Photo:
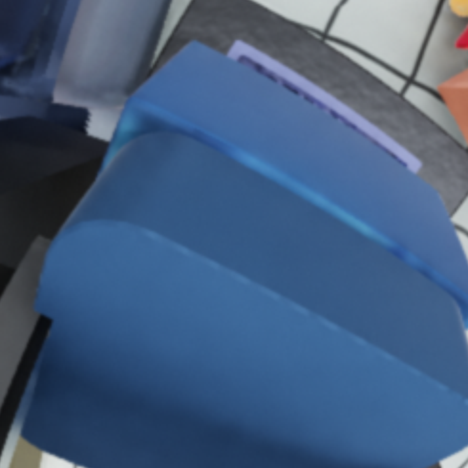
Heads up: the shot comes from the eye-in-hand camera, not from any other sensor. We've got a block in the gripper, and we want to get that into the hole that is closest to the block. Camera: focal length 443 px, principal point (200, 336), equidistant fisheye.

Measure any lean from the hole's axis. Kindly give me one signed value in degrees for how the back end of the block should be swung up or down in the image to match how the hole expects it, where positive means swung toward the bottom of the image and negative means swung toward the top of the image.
-19°
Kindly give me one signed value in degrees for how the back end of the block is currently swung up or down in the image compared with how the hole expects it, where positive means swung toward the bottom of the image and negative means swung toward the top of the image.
+19°
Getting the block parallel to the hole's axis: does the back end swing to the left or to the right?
Right
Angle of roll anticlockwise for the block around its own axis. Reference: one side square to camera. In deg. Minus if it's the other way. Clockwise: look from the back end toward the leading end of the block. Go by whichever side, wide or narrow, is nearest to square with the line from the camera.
-22
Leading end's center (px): (254, 217)
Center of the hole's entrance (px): (275, 187)
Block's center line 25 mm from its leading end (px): (242, 288)
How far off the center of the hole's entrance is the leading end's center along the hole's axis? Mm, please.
Hard to tell from nearly end-on: about 42 to 58 mm. A side view would help.
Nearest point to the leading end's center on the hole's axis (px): (274, 221)
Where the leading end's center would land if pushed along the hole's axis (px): (261, 184)
